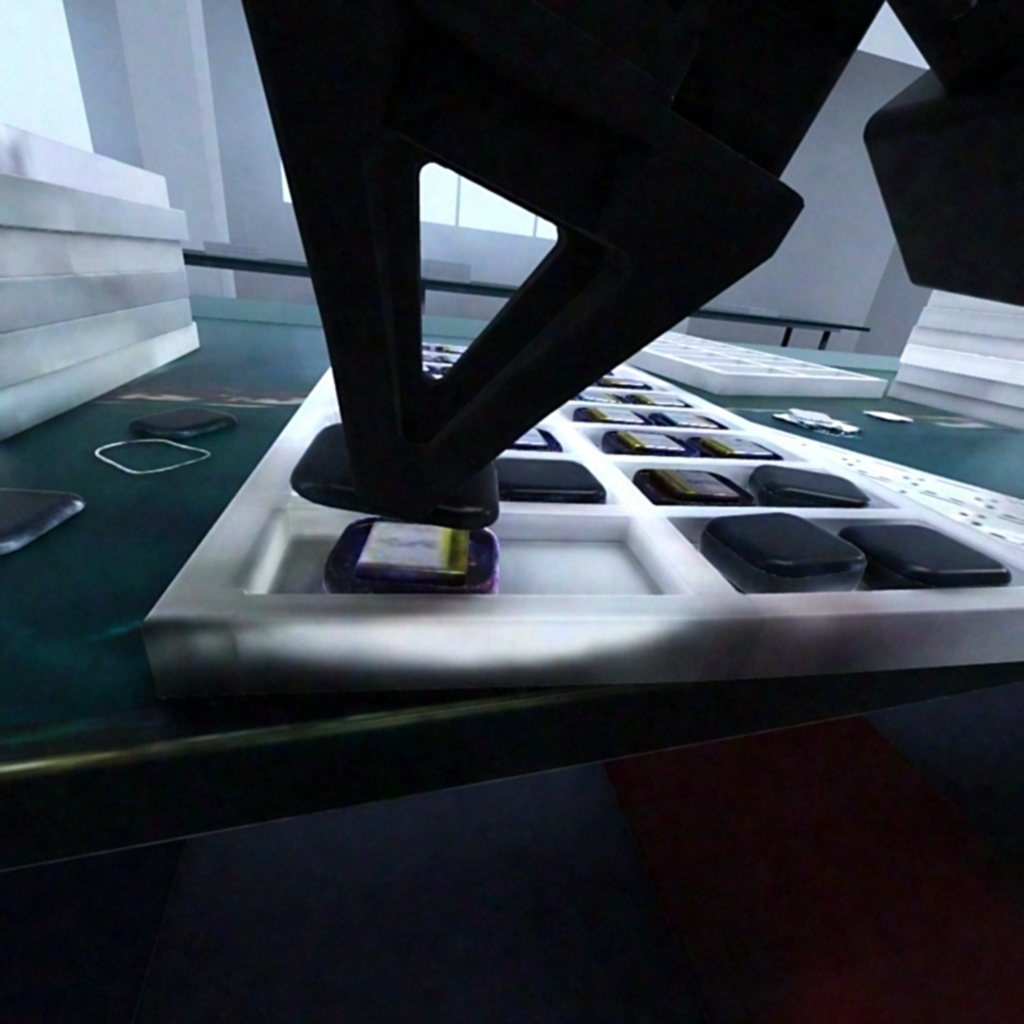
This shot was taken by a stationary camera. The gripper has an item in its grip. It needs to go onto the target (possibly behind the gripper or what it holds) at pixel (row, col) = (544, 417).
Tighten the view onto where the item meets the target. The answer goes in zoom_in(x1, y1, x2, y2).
zoom_in(230, 330, 560, 660)
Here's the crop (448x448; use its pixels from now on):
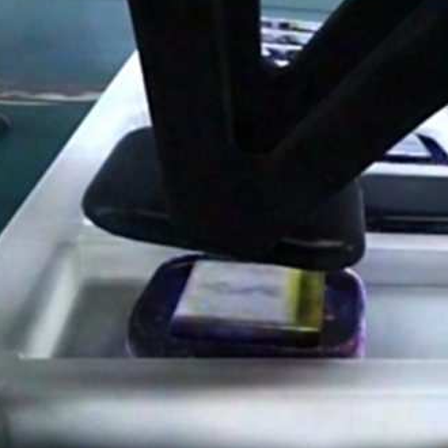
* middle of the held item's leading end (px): [236, 197]
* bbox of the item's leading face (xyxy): [61, 127, 368, 282]
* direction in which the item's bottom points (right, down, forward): [-0.25, 0.83, 0.50]
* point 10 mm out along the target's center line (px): [255, 248]
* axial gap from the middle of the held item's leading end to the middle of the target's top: 0.026 m
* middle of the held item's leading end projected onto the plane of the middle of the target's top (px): [234, 322]

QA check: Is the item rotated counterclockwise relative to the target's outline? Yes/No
Yes

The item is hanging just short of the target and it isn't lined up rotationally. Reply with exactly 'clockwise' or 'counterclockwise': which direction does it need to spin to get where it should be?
clockwise

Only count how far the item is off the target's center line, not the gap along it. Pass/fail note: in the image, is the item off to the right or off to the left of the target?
Off to the left

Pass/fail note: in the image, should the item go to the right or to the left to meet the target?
To the right

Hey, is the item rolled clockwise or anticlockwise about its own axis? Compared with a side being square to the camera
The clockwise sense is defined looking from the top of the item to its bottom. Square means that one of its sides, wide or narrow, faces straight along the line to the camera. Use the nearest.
clockwise

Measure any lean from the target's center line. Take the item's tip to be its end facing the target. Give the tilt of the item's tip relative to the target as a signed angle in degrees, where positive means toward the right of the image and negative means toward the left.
-7°

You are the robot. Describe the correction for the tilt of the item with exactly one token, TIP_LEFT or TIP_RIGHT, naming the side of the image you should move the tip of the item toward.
TIP_RIGHT

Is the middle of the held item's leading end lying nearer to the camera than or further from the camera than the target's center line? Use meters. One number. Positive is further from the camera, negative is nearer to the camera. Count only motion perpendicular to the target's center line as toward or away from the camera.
-0.013

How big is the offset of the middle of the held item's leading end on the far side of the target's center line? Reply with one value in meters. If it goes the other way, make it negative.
-0.013

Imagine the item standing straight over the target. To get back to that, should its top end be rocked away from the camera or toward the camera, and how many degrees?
Away from the camera, 7 degrees.

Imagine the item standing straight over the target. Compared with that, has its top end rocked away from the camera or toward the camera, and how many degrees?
Toward the camera, 7 degrees.
